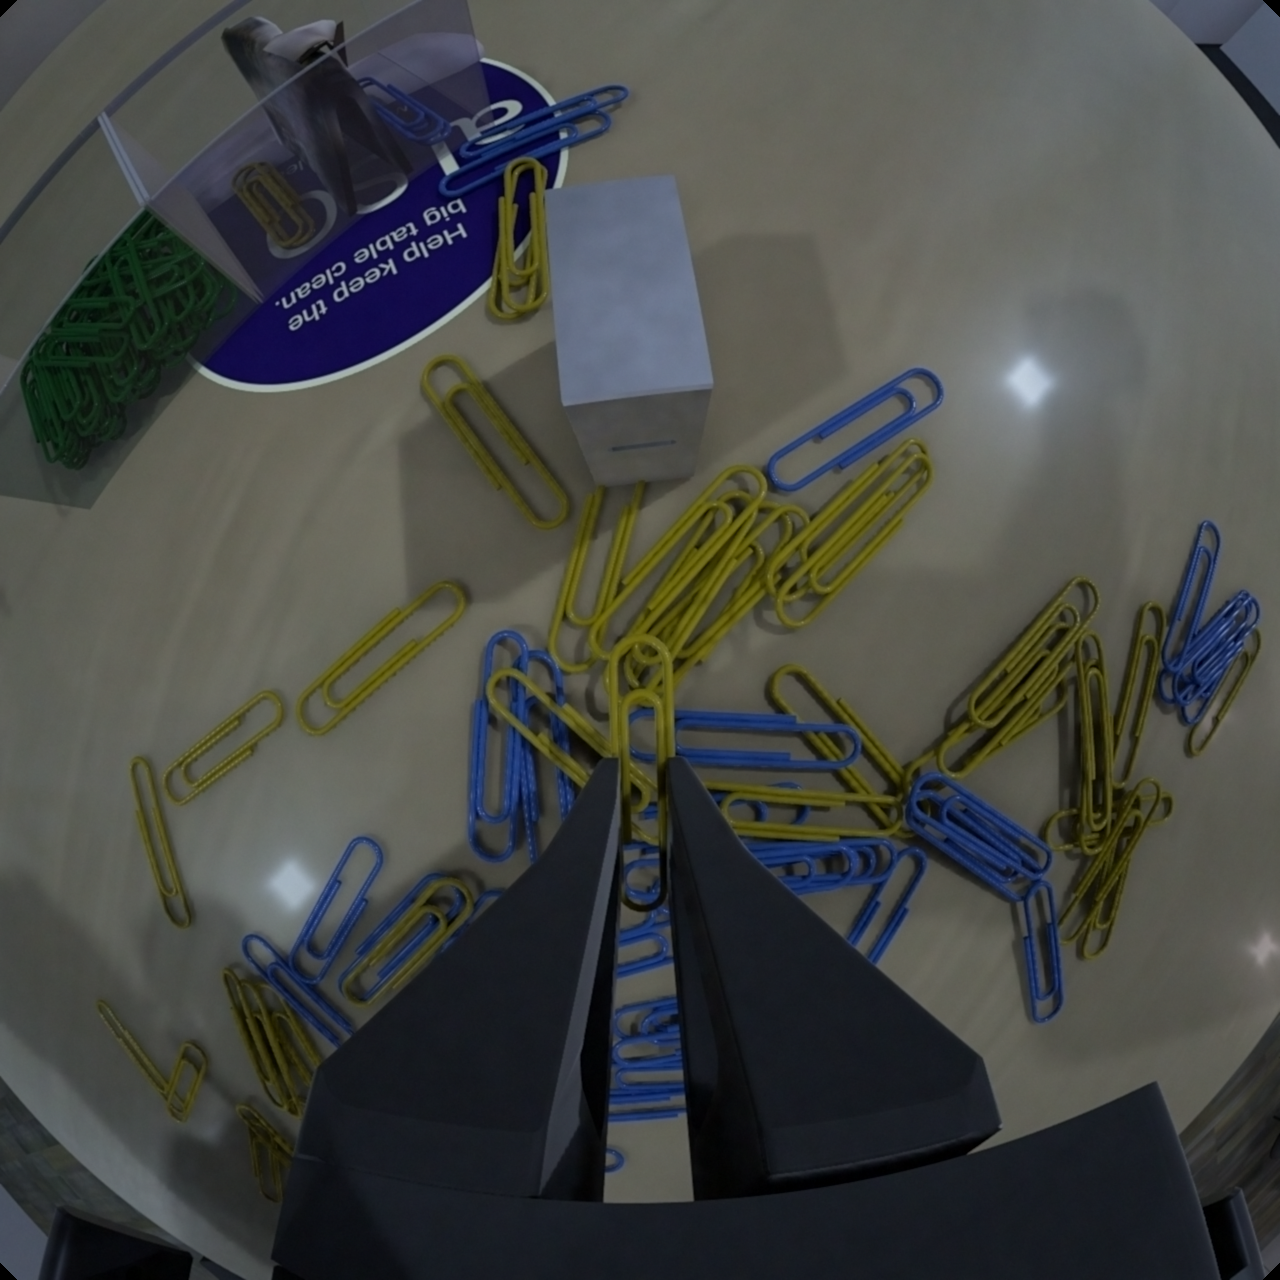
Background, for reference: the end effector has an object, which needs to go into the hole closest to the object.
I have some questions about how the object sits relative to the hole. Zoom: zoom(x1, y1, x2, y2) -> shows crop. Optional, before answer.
zoom(380, 260, 1020, 900)
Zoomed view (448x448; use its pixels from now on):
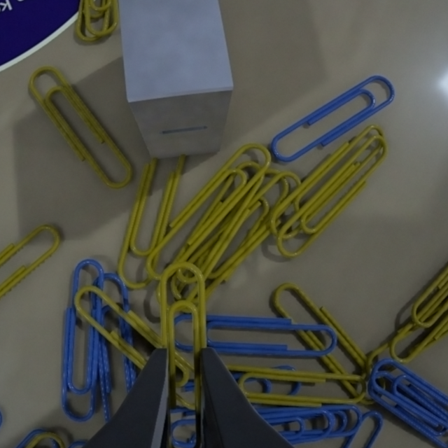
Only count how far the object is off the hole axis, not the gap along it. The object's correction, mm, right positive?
4 mm
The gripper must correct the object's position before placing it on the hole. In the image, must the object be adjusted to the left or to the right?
To the right
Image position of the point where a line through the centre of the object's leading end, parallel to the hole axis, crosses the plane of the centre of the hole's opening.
[166, 136]
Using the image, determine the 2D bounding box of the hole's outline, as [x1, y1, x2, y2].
[159, 126, 207, 134]
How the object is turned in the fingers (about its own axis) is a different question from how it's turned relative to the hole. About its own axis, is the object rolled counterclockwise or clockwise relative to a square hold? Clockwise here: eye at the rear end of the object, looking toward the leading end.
Counterclockwise
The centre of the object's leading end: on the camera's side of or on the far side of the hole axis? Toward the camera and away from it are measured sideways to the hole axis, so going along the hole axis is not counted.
Far side
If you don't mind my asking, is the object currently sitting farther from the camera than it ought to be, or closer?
farther
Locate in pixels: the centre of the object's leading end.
[181, 261]
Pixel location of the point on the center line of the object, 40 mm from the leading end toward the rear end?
[186, 419]
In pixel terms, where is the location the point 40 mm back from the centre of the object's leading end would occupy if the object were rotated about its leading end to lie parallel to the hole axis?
[199, 418]
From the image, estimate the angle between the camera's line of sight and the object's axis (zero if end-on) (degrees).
88.9 degrees
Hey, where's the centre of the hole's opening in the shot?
[183, 130]
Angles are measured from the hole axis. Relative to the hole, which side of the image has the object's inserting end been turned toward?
Right
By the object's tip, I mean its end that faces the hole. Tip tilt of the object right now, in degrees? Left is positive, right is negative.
-5.0°
